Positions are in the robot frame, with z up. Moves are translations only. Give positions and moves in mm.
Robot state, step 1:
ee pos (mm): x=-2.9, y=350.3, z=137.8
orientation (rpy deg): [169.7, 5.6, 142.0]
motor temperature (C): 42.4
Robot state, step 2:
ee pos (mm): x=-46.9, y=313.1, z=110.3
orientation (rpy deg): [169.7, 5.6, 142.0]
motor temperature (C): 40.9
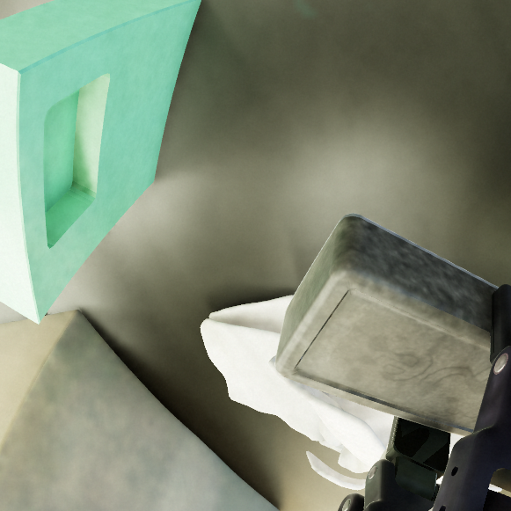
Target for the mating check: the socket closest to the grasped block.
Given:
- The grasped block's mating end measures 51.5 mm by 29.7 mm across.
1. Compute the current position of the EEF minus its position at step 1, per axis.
x=-44.0, y=-37.2, z=-27.5
